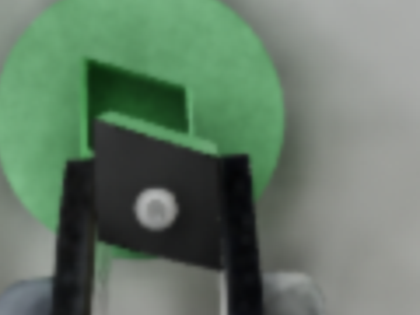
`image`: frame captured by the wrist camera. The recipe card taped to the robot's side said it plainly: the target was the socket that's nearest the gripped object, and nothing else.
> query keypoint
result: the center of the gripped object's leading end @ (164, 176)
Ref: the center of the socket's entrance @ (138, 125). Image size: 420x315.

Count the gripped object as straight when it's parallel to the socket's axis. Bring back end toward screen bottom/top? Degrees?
Toward screen bottom, 8°

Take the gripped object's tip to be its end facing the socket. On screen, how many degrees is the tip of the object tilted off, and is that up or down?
8°, down

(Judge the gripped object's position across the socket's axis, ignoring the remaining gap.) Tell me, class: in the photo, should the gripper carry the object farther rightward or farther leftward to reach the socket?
It should carry it farther leftward.

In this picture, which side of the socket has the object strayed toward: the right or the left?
It has strayed toward the right.

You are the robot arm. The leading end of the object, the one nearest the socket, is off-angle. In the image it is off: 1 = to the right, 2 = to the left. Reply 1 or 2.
1

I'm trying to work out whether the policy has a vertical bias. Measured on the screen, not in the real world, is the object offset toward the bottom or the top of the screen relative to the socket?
Bottom

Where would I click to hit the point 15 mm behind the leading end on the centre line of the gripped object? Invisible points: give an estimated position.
(161, 188)

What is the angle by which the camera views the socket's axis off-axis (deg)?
13

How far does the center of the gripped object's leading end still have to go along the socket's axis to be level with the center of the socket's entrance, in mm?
Hard to tell when looking along the axis: probably 0 to 16 mm. A look from the side would settle it.

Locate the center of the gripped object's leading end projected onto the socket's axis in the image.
(138, 135)

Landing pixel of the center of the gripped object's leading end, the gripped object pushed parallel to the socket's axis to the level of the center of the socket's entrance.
(163, 165)

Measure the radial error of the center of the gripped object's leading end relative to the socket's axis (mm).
12
